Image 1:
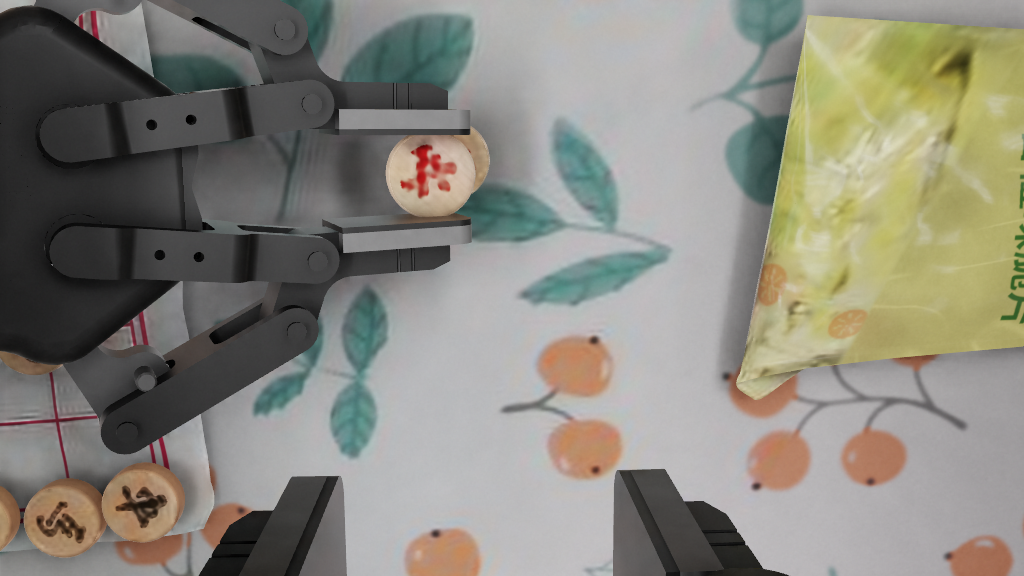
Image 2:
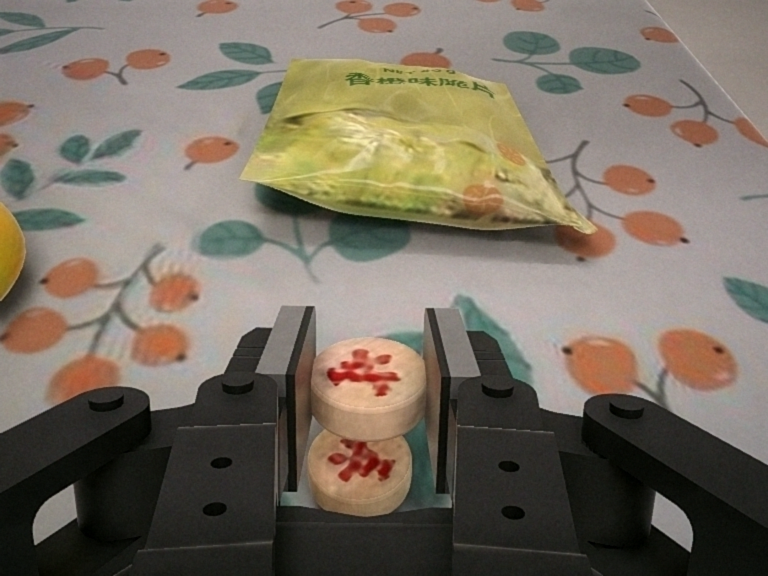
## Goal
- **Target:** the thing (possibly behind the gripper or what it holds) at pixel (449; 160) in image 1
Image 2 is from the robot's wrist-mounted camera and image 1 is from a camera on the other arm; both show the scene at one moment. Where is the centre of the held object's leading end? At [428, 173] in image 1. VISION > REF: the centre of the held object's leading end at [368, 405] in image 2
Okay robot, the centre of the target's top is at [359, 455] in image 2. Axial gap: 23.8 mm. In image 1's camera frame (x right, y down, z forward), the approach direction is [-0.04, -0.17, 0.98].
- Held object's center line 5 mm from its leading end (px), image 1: [430, 174]
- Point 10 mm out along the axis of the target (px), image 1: [448, 162]
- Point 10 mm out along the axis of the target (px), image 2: [359, 427]
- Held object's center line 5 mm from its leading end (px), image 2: [368, 386]
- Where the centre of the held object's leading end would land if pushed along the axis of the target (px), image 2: [368, 474]
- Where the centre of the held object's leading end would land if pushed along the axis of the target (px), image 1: [431, 168]

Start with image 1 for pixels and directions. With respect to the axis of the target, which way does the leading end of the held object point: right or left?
Left

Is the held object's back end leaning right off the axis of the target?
Yes

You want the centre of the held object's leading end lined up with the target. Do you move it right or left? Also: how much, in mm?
6 mm right

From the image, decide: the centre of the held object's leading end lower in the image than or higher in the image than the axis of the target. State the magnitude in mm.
2 mm lower

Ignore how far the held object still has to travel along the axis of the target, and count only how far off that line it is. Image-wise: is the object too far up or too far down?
Too far down
